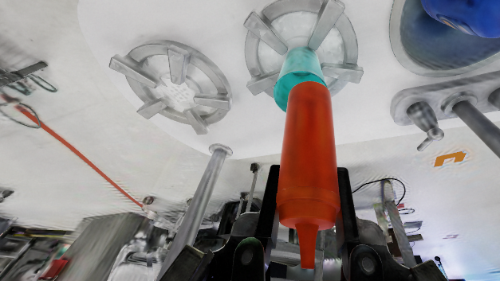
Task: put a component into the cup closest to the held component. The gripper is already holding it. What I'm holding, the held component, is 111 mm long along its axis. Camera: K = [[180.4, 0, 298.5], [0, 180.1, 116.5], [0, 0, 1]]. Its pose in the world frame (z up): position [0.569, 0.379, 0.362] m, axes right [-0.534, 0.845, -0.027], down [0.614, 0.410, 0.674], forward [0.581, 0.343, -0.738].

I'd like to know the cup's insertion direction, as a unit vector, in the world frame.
[0.00, 0.00, -1.00]
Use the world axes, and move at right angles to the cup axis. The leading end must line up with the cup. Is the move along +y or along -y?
-y
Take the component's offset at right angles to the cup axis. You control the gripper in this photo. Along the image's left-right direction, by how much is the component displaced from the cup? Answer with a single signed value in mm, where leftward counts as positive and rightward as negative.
-7.6 mm
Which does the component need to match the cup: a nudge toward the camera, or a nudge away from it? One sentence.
It needs a nudge away from the camera.
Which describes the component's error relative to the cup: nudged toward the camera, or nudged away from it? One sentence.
It's nudged toward the camera.
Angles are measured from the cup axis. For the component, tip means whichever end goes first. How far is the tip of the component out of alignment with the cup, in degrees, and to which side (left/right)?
2 degrees, right
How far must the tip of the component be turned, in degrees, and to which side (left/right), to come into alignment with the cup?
2 degrees, left
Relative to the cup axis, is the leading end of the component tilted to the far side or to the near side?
Near side
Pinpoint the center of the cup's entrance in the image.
[300, 96]
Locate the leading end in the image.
[309, 98]
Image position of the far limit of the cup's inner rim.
[301, 115]
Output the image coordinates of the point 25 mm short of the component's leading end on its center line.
[309, 119]
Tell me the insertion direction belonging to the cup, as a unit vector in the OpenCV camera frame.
[0.03, -0.67, 0.74]
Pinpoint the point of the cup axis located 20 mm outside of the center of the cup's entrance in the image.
[300, 110]
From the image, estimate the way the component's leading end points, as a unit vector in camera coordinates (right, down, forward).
[0.05, -0.72, 0.69]
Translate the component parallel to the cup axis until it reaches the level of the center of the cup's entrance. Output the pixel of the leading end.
[309, 93]
